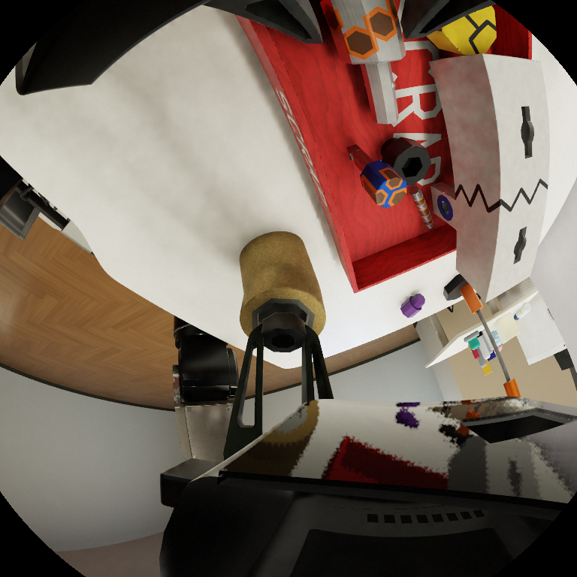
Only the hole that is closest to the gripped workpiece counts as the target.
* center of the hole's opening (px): (282, 322)
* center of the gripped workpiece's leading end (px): (283, 325)
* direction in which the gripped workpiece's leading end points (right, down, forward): [-0.03, -0.68, 0.73]
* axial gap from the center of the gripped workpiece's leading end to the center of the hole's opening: 4.4 mm
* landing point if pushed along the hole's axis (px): (282, 320)

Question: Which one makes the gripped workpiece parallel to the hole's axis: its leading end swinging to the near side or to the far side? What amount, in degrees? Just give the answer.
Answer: far side, 7 deg

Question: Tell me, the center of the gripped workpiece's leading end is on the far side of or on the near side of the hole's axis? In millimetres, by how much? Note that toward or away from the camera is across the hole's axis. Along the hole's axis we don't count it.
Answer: near side, 2.0 mm
